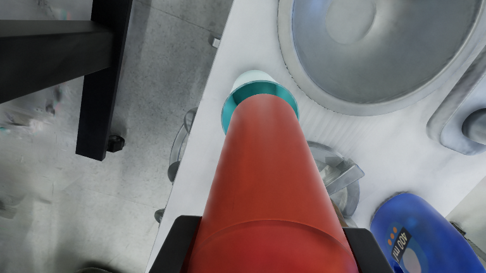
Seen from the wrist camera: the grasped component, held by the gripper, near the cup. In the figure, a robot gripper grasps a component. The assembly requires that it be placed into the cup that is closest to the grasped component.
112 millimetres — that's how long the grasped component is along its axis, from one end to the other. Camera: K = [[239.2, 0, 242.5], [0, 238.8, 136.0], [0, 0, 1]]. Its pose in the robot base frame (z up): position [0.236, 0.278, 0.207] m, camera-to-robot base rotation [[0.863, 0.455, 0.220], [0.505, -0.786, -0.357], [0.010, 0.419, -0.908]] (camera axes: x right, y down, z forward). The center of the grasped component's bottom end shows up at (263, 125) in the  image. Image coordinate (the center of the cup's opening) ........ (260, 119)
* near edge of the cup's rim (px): (251, 82)
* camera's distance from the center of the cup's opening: 14.9 cm
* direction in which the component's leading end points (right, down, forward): [0.06, -0.44, 0.90]
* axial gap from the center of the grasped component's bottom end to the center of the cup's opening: 24 mm
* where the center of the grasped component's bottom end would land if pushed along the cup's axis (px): (259, 110)
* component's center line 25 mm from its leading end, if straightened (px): (268, 147)
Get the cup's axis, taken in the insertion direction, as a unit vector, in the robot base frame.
[0.00, 0.00, -1.00]
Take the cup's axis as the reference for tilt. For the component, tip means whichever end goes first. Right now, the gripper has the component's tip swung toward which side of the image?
Right
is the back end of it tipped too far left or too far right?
left
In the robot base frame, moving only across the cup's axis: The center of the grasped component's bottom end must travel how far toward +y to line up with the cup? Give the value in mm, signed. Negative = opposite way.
-5
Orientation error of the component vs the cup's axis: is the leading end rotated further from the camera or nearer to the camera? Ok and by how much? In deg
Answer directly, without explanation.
0°
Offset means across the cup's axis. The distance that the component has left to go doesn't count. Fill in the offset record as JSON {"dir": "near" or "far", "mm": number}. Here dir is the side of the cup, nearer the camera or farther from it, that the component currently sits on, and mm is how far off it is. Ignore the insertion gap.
{"dir": "near", "mm": 6}
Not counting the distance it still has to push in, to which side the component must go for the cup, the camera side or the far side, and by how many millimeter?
To the far side, 6 mm.
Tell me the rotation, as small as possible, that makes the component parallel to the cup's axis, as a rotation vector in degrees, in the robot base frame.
[-3, 3, 0]
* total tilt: 4°
